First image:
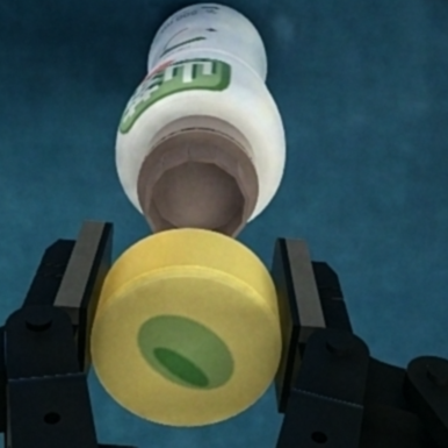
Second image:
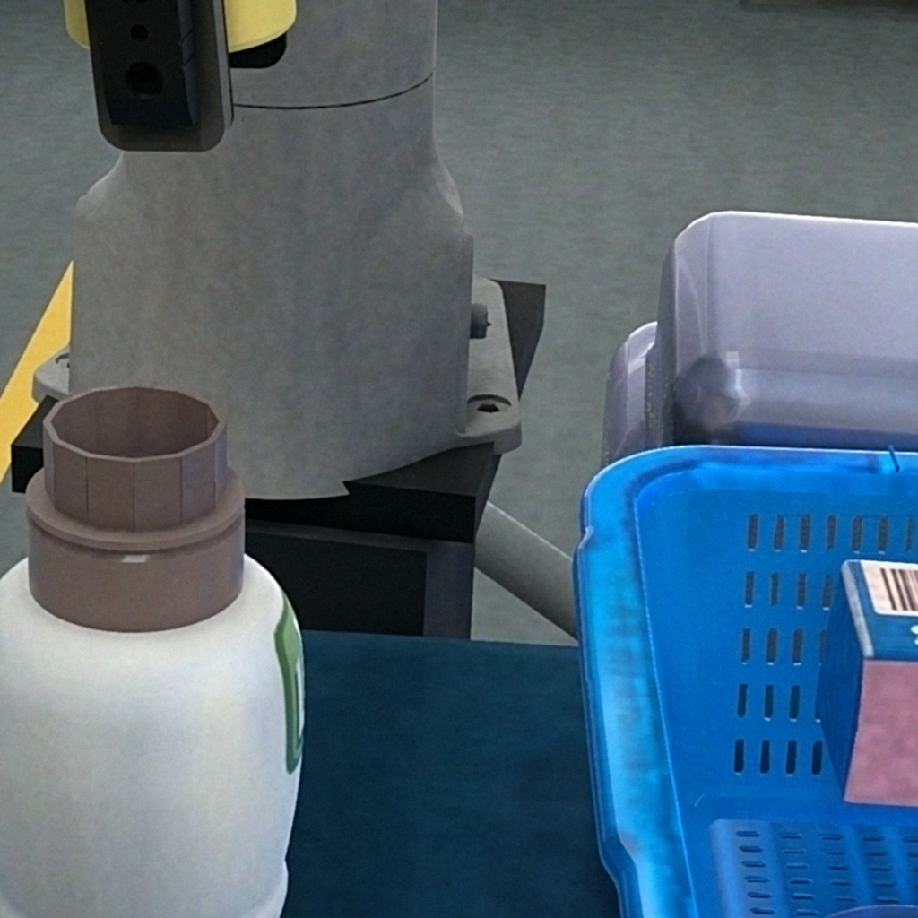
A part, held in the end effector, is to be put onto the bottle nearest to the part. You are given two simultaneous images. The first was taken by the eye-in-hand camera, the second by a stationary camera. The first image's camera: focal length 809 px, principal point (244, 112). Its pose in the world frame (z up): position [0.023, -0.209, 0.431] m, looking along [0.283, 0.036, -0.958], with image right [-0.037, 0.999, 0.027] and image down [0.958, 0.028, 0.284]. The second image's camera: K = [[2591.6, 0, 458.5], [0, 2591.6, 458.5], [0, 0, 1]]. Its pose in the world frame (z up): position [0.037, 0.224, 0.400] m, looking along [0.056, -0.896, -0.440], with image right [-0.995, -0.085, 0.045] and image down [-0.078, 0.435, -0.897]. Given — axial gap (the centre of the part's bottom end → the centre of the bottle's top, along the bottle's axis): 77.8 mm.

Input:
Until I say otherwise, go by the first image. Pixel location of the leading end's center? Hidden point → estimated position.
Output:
(189, 303)
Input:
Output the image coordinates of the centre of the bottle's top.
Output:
(196, 206)
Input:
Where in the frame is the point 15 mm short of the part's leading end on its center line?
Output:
(186, 344)
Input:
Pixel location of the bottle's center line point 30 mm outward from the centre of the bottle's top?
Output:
(193, 247)
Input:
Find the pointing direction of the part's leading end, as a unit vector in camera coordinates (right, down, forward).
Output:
[-0.03, -0.36, 0.93]
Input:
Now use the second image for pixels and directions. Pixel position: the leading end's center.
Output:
(182, 27)
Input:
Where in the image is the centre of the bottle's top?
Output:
(135, 421)
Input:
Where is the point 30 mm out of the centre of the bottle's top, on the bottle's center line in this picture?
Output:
(133, 274)
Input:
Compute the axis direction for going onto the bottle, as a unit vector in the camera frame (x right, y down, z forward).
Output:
[-0.05, 0.90, 0.44]
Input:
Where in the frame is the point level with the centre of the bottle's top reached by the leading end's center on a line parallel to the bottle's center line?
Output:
(183, 426)
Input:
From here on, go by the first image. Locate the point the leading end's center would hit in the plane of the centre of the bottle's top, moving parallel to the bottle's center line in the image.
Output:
(198, 179)
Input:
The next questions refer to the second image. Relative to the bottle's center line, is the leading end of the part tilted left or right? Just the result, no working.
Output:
right
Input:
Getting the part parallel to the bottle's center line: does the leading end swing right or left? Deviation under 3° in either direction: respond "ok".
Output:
left
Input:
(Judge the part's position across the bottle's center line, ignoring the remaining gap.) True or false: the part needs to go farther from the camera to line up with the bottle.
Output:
True
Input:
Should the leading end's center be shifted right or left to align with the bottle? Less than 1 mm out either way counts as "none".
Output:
left
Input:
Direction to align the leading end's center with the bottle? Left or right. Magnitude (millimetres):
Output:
left, 9 mm
